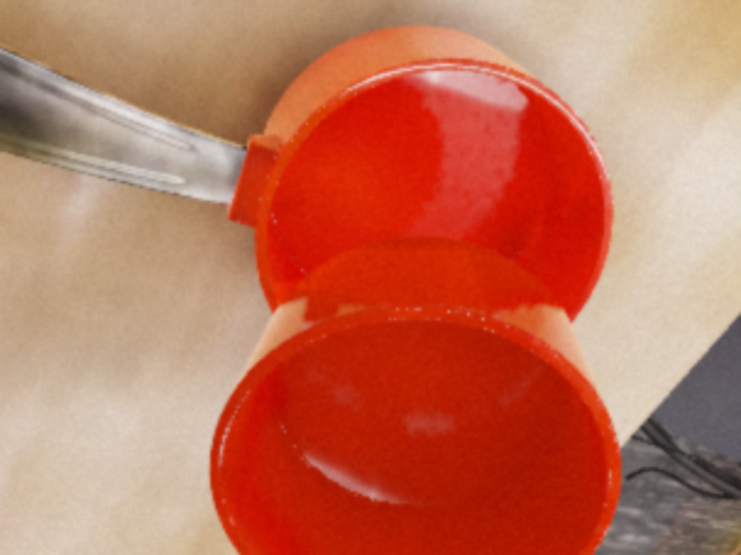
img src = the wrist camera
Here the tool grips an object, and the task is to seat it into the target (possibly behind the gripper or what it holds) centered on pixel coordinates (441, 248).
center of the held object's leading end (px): (421, 384)
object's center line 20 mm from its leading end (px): (419, 445)
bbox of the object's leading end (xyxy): [261, 233, 580, 508]
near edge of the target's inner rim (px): (381, 82)
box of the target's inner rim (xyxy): [265, 72, 602, 388]
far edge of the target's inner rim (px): (487, 376)
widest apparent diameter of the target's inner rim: 345 px
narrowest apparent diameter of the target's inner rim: 308 px
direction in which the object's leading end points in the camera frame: [-0.01, -0.49, 0.87]
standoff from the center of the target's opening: 23.5 mm
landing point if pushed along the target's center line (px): (400, 320)
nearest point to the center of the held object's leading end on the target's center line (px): (468, 305)
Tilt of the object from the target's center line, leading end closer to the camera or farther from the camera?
farther
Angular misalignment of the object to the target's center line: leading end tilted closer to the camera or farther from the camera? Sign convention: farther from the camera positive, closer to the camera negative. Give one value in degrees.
+8
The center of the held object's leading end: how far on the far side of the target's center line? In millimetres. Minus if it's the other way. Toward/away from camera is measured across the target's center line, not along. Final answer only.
+12.5
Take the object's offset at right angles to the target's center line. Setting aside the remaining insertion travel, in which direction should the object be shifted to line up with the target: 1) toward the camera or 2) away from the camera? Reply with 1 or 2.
1
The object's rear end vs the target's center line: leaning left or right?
left
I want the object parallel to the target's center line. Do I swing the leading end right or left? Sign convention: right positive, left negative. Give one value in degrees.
-9
